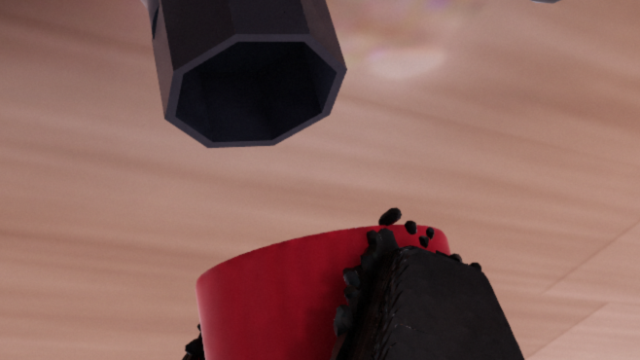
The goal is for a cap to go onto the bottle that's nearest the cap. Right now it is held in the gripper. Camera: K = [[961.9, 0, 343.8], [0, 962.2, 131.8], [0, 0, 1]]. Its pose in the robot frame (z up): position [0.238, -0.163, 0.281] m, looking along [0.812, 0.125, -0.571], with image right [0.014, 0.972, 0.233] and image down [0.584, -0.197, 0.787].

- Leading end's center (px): (321, 261)
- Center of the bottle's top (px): (256, 94)
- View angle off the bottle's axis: 52 degrees
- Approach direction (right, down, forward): [-0.23, -0.79, 0.57]
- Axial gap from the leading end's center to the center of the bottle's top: 28 mm
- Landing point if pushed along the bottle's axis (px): (278, 90)
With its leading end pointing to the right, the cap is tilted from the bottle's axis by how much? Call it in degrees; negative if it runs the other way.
3
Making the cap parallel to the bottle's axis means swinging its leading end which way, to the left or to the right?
Left
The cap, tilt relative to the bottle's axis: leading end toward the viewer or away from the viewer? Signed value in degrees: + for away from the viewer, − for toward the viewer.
-16
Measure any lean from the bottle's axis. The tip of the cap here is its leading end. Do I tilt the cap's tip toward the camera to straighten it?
No.
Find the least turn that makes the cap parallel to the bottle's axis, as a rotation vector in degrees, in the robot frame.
[-2, -16, 0]
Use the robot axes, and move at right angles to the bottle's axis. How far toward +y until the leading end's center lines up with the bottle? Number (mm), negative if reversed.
-3
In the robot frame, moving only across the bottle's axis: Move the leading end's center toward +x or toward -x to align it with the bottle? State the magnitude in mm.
0 mm
